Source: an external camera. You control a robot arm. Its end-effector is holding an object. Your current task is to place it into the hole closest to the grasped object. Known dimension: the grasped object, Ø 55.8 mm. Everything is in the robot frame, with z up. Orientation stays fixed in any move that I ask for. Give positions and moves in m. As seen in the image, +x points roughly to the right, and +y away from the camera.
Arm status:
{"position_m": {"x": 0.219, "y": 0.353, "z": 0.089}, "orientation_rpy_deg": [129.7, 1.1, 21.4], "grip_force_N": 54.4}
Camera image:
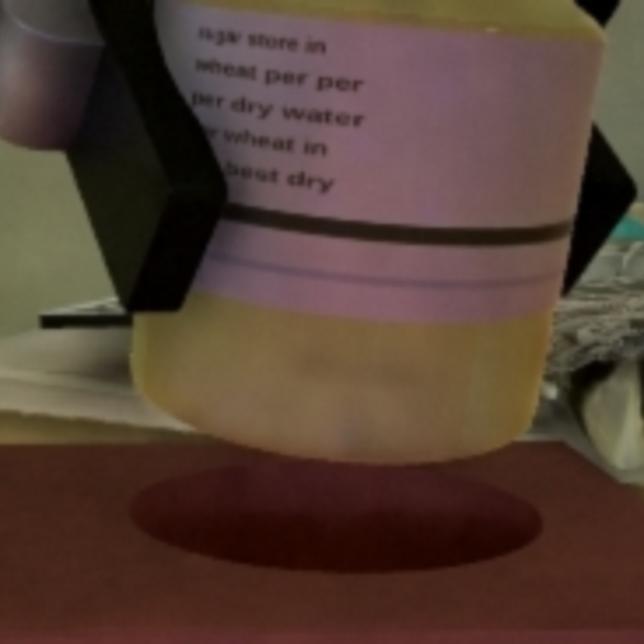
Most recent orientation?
[129.7, 1.1, 21.4]
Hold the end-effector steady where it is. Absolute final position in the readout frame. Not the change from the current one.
{"x": 0.219, "y": 0.353, "z": 0.089}
